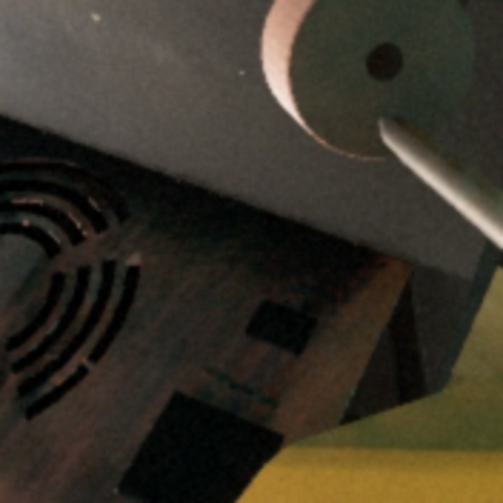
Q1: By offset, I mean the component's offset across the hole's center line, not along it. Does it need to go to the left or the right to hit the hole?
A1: right
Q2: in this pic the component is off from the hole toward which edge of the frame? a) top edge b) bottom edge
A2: b
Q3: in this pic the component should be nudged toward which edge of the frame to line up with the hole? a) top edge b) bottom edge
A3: a
